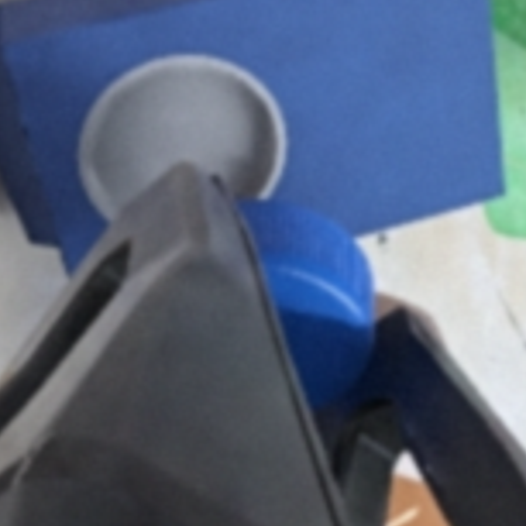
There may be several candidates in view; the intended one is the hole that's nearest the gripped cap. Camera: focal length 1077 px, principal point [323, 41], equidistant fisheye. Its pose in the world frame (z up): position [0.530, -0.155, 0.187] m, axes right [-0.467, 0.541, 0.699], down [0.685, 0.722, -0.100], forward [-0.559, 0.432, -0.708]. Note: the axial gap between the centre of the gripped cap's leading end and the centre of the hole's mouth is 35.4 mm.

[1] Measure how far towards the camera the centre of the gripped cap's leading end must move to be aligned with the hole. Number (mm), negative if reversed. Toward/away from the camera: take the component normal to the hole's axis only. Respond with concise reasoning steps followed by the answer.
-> Leading end at [260, 288], hole at [183, 153]
Gap along the axis ≈ 35.4 mm
Pushed straight in, it lands at [213, 168]
Its miss has a component of 23.3 px away from the camera
Scale that way ≈ 5.59 px/mm
Offset = 23.3 / 5.59 = 4.2 mm
Final answer: +4.2
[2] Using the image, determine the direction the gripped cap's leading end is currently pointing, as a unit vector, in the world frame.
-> [-0.82, 0.05, -0.57]
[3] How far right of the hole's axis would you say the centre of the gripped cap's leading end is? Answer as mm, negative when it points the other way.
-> +3.7
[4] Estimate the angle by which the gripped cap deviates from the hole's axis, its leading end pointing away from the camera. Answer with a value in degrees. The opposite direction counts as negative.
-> -3
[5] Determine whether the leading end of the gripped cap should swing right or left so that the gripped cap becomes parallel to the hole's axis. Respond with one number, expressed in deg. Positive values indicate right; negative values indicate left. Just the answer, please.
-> -17
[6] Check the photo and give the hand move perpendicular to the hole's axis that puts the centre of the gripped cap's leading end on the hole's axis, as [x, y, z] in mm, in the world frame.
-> [1.6, -5.1, -1.3]
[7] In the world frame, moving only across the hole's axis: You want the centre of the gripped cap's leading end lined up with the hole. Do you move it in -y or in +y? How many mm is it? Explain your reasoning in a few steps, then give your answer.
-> Move right ≈ -3.7 mm, along [-0.74, 0.33, 0.58]
Move away from the camera ≈ -4.2 mm, along [0.26, 0.94, -0.20]
y: -3.7 × 0.33 + -4.2 × 0.94 = -5.2 mm
Final answer: 5.2 mm -y
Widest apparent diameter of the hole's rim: 192 px
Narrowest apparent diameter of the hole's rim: 170 px
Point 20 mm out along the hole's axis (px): [204, 215]
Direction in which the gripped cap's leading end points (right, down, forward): [0.01, -0.47, 0.88]
